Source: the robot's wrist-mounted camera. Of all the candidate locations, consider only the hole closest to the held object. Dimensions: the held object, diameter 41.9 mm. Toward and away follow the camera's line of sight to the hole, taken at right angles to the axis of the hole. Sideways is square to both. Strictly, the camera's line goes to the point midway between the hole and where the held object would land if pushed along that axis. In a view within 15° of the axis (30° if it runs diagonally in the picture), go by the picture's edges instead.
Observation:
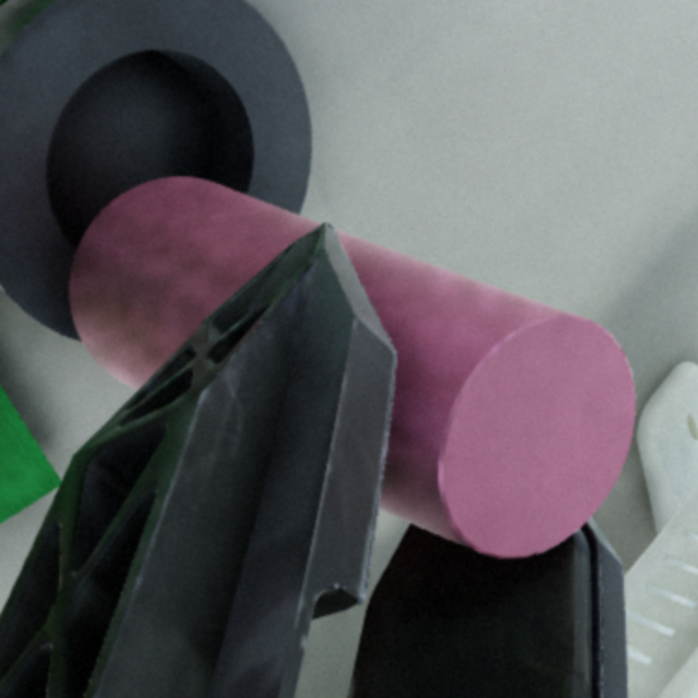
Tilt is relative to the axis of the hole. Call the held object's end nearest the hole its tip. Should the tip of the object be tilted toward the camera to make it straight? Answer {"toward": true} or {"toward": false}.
{"toward": true}
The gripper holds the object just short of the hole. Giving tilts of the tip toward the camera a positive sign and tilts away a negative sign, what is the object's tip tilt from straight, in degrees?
-12°
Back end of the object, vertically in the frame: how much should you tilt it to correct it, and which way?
3°, down
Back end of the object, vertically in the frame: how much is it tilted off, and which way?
3°, up
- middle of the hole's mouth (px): [155, 165]
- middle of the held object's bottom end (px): [178, 286]
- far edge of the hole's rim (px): [240, 210]
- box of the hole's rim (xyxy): [46, 50, 253, 276]
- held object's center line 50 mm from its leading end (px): [294, 339]
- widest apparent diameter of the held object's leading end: 220 px
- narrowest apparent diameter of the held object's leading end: 207 px
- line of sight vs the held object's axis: 21 degrees
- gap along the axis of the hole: 11 mm
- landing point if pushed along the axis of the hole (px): [152, 271]
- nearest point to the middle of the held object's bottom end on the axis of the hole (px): [181, 175]
